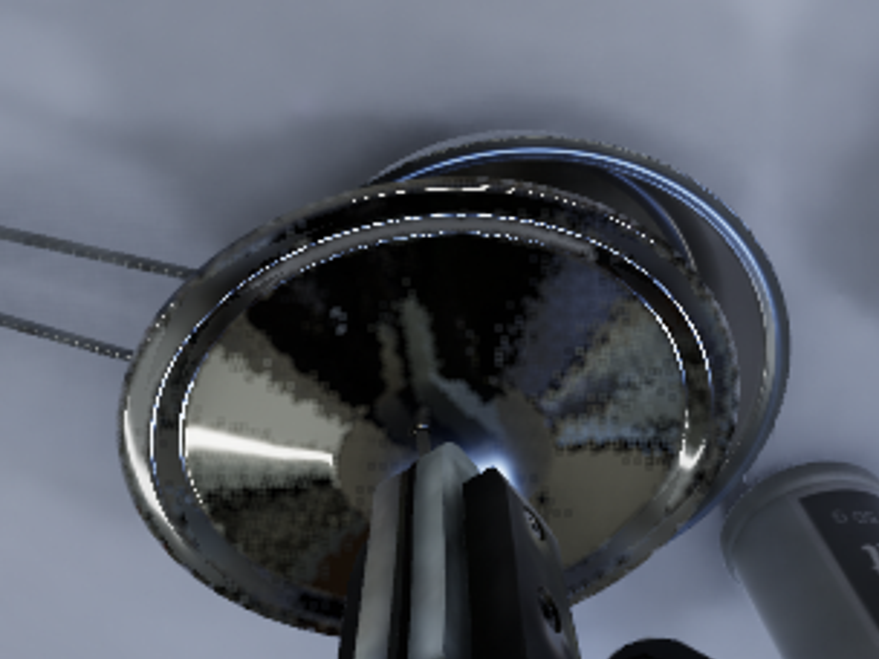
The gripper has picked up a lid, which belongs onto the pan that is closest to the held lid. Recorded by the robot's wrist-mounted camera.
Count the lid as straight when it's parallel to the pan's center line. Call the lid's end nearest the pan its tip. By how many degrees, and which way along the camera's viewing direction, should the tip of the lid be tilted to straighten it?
4.9° away from the camera
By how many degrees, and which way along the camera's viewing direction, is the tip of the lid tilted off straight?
4.9° toward the camera
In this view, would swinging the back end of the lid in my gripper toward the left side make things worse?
No
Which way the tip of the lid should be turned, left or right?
It should be turned to the right.
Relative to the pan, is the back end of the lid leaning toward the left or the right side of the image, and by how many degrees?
Toward the right side, 3.0 degrees
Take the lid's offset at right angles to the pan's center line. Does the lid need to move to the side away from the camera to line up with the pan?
Yes
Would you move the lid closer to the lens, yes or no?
No
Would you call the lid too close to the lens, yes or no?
Yes
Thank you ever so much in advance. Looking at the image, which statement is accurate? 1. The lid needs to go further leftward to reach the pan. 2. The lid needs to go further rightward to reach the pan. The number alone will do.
2
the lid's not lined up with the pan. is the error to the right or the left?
to the left
